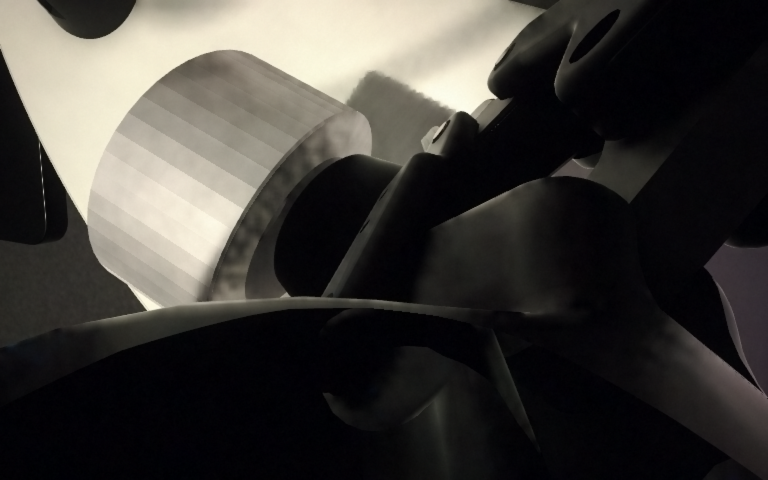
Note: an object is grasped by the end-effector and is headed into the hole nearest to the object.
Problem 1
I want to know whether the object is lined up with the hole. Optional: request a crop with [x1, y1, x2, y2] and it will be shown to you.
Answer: [70, 0, 490, 420]
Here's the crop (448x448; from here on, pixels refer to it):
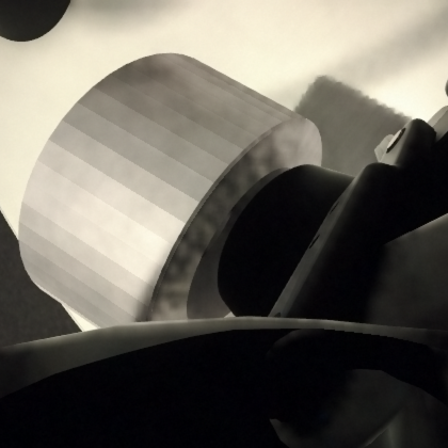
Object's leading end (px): (276, 237)
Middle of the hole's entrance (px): (248, 249)
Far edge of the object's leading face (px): (304, 256)
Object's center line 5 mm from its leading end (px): (289, 246)
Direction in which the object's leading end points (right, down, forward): [-0.78, -0.51, 0.36]
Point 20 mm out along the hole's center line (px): (300, 281)
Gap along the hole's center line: 9.8 mm
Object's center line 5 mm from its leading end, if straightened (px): (291, 246)
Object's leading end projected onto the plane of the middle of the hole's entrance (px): (248, 220)

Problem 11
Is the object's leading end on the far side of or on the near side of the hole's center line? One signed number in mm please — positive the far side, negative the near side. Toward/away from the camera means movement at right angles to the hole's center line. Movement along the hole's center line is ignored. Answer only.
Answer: -12.6

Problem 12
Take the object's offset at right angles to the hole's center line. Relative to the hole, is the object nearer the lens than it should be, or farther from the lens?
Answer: Nearer

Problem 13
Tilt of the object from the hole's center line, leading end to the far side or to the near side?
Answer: Far side

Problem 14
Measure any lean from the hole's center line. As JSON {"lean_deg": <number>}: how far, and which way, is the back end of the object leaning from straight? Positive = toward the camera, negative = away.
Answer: {"lean_deg": 10.6}

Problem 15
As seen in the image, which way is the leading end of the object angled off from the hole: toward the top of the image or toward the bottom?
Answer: top
